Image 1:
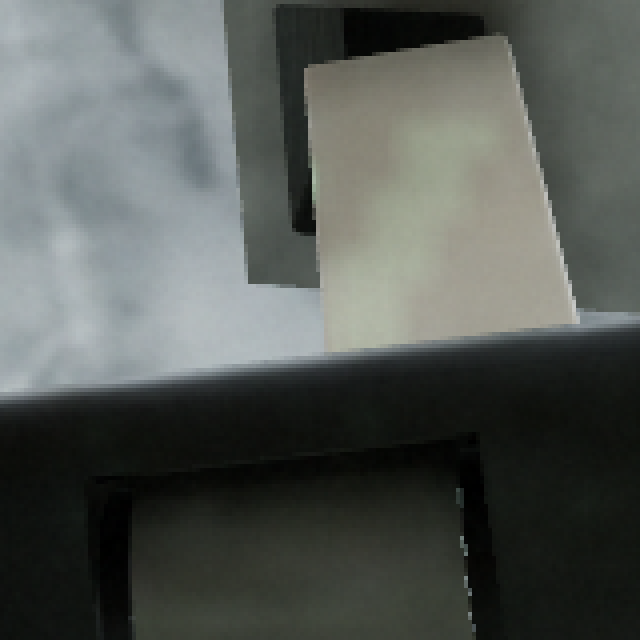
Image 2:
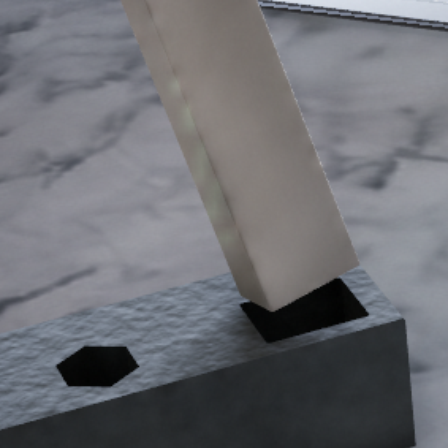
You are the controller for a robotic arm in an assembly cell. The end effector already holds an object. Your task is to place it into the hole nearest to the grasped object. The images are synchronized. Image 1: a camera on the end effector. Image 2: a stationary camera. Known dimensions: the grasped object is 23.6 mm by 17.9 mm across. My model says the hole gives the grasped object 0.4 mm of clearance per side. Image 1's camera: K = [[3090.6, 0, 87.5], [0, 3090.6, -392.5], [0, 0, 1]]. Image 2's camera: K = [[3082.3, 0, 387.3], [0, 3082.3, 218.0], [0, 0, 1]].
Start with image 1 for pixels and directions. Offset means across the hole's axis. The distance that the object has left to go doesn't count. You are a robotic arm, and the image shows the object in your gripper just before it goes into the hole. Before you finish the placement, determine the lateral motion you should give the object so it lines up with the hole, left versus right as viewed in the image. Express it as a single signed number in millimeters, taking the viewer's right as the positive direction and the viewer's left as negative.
-4.6 mm

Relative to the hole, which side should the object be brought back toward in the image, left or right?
Left

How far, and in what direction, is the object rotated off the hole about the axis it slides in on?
7 degrees counterclockwise

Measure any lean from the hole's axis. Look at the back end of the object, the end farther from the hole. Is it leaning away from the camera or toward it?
Toward it

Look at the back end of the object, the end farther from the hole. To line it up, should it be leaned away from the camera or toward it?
Away

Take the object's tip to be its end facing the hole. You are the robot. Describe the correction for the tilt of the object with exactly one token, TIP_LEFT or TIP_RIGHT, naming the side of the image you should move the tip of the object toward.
TIP_RIGHT
